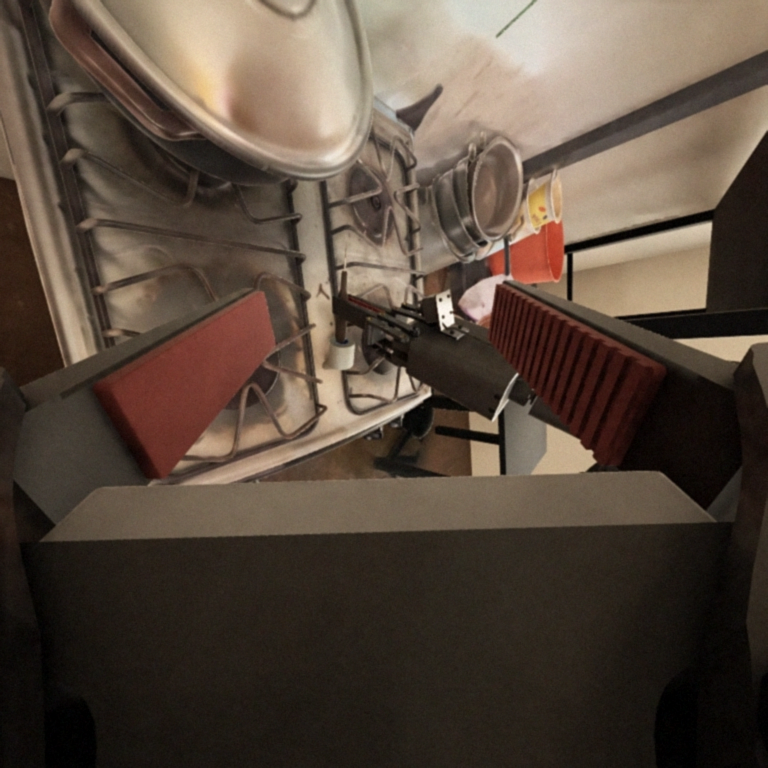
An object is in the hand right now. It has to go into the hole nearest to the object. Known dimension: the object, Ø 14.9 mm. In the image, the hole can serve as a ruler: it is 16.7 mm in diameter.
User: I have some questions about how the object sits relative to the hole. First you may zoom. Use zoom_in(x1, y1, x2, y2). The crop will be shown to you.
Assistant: zoom_in(290, 270, 390, 370)
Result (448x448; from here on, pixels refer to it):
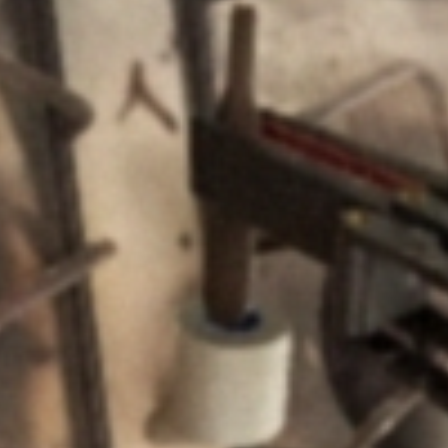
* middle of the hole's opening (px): (233,319)
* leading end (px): (224,317)
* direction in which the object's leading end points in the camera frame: [-0.15, 0.78, 0.61]
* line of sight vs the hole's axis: 60°
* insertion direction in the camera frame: [-0.14, 0.78, 0.61]
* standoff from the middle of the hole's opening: 0.3 mm
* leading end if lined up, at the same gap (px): (233,318)
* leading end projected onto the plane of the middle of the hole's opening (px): (224,318)
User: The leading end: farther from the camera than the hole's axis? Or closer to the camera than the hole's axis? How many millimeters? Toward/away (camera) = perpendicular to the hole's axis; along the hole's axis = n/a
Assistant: Unclear from this view: probably between 10.0 mm closer and 2.0 mm farther. A closer look or another angle would help.
